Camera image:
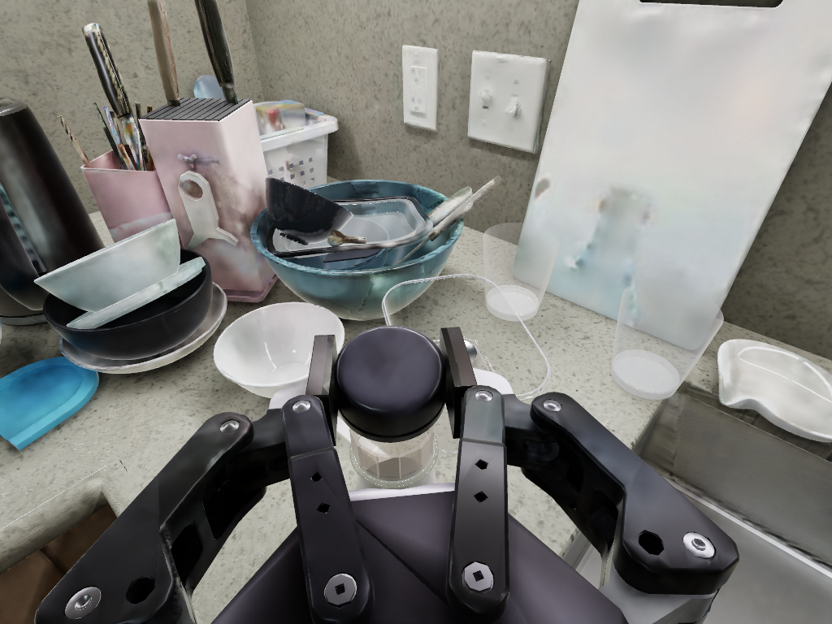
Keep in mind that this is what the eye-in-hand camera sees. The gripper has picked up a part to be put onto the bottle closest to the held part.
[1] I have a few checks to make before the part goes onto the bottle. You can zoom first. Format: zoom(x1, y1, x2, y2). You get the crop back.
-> zoom(290, 320, 490, 520)
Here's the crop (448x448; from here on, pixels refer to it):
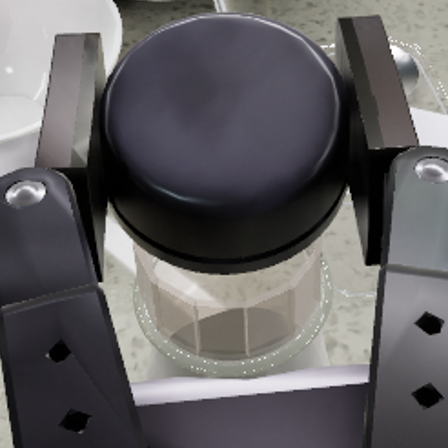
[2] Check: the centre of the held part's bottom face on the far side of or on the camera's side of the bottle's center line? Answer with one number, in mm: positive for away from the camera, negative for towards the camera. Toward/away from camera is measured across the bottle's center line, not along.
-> -6.2
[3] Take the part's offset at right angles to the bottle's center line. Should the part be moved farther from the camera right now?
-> Yes
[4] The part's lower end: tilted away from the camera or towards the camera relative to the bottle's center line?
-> away
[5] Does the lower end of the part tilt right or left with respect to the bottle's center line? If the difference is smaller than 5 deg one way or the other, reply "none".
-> none
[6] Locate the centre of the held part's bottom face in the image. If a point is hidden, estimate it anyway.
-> (226, 162)
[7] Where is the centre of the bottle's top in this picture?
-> (229, 228)
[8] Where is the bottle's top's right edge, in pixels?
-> (323, 221)
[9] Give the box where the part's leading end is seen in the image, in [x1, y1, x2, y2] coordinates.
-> [103, 65, 349, 275]
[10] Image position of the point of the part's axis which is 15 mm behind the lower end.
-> (225, 110)
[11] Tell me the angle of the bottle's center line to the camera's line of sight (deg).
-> 40 deg
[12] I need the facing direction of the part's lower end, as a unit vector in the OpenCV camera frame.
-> [-0.02, 0.68, 0.74]
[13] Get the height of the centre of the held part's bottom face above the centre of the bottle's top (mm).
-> 24.0 mm
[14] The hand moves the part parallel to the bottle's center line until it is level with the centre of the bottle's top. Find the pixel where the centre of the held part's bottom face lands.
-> (232, 254)
